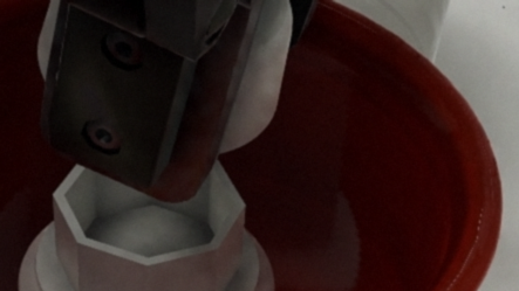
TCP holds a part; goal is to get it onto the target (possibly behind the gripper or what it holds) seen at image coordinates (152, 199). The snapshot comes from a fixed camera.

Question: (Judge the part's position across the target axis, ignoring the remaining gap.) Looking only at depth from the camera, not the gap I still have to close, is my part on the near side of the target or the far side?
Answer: It's on the far side.
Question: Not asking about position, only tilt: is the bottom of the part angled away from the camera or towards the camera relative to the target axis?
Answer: Away
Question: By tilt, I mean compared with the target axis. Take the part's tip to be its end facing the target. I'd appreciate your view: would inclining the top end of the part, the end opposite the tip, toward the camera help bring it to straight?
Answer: No
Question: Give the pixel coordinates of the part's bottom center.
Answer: (162, 69)
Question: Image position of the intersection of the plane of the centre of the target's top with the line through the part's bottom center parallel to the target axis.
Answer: (160, 172)
